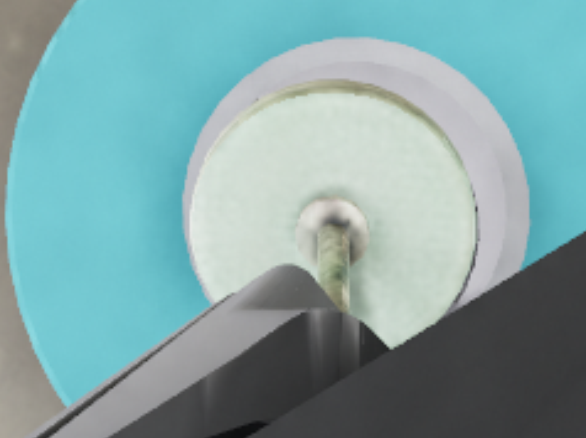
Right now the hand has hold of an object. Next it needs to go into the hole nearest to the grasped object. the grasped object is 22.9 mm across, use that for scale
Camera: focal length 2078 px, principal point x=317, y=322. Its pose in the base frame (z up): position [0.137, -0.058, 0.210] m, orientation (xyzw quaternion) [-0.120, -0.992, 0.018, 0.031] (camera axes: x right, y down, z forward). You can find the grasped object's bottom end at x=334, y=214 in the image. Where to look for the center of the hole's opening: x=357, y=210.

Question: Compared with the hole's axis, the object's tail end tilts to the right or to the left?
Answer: Left
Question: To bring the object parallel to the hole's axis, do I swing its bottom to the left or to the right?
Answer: Left
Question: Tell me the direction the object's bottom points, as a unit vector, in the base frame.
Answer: [-0.17, -0.34, -0.93]
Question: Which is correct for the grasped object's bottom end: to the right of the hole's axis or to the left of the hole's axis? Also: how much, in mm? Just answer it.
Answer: 2.2 mm left
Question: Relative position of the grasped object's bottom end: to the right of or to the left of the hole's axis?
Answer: Left
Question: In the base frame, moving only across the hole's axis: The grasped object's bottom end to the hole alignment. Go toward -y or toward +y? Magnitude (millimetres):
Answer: 0.2 mm -y
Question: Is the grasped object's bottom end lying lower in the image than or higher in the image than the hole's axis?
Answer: Lower
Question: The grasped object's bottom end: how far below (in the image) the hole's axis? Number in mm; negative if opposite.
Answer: +0.8
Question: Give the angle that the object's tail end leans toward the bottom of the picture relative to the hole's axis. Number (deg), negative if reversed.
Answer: +22
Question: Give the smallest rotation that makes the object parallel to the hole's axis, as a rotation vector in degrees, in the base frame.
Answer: [20, -10, 0]
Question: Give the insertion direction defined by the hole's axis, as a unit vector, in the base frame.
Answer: [0.00, 0.00, -1.00]
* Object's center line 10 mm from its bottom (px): x=330, y=250
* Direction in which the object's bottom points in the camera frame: [0.04, -0.33, 0.94]
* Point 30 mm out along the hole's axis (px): x=389, y=169
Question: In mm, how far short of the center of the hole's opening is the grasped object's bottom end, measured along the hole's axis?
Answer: Hard to tell when looking along the axis: roughly 0 to 14 mm. A side view would help.
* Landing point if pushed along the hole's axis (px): x=330, y=219
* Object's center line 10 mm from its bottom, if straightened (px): x=342, y=202
